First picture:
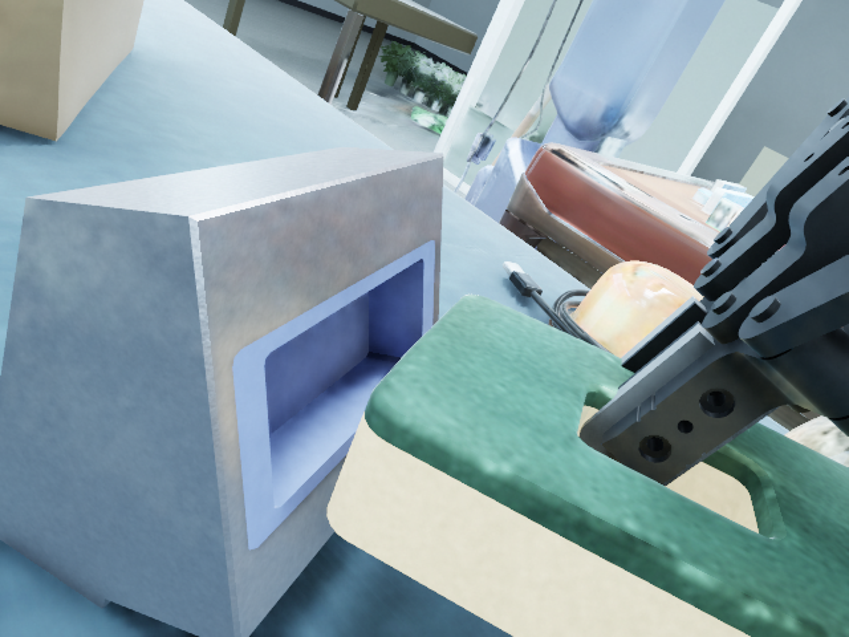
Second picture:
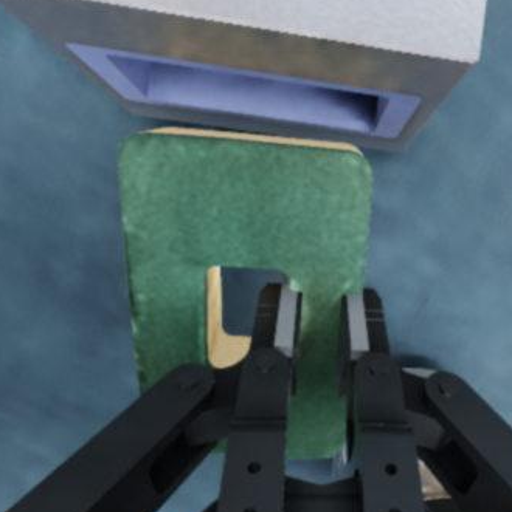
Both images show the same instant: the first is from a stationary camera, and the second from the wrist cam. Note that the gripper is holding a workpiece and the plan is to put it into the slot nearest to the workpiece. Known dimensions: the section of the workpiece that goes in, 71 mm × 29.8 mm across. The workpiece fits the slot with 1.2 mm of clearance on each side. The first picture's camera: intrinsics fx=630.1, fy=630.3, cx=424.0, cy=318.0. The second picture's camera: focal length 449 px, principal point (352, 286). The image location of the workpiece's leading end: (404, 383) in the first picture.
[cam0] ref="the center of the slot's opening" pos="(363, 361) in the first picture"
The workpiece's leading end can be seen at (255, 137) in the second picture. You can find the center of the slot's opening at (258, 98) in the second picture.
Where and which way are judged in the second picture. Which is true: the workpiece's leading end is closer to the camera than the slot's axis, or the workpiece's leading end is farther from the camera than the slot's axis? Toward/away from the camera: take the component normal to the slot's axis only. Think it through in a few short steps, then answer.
The second picture: leading end at (255, 137), slot at (258, 98)
The first picture: leading end at (404, 383), slot at (363, 361)
Let g be the gap along the axis, d the offset away from the second picture's camera, and s the offset to the right in the second picture
s ≈ 0.5 mm
In the second picture it looks 11.0 mm out along the axis: 0.95 g + 0.32 d = 11.0
In the first picture it looks 3.1 mm across the axis (down is positive): 0.95 d - 0.32 s = 3.1
Solving: g = 10.4 mm, d = 3.4 mm
So: farther

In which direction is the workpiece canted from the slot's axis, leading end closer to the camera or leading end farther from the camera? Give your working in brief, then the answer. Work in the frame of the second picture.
If it were straight, the workpiece would be seen about 76° from end-on
It's seen about 94° from end-on
Its back end leans 94 - 76 = 18° farther from the camera, so its leading end points closer to the camera
So: closer

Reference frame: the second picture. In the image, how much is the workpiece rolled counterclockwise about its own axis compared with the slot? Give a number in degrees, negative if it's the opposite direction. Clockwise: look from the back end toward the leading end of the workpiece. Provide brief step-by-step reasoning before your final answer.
Across its leading end, its midline runs from (143, 127) to (362, 147)
Matched to the slot, that would run from (144, 127) to (362, 148)
So it's rolled about 1° clockwise
So: -1

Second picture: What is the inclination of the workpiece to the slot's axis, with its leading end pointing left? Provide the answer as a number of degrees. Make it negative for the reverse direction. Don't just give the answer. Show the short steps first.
Leading end at (255, 137)
50 mm back along its center line: (253, 290)
If it were straight, that would be at (238, 301)
The difference has a component of 14.2 px right
At about 3.16 px/mm, that's 14.2 / 3.16 = 4.5 mm
Its back end leans asin(4.5 / 50) = 5° that way, so its leading end points left
So: 5

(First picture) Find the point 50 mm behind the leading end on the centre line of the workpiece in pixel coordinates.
(611, 488)

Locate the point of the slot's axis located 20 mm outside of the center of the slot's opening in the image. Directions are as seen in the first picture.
(444, 377)

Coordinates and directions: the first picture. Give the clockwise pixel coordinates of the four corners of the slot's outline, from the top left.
(263, 356), (424, 257), (421, 364), (274, 512)

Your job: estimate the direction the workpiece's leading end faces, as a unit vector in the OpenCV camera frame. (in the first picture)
[-0.89, -0.43, 0.18]

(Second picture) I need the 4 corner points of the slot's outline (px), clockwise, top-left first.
(102, 53), (390, 97), (373, 132), (148, 99)

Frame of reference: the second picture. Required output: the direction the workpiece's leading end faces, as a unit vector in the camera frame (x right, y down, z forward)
[0.10, -0.93, -0.37]

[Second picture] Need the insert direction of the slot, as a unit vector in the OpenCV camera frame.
[0.12, -0.99, -0.04]

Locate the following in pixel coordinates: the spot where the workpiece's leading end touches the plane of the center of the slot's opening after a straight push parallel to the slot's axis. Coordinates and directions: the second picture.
(259, 103)

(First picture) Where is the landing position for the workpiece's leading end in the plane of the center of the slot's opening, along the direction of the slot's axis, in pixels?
(363, 375)
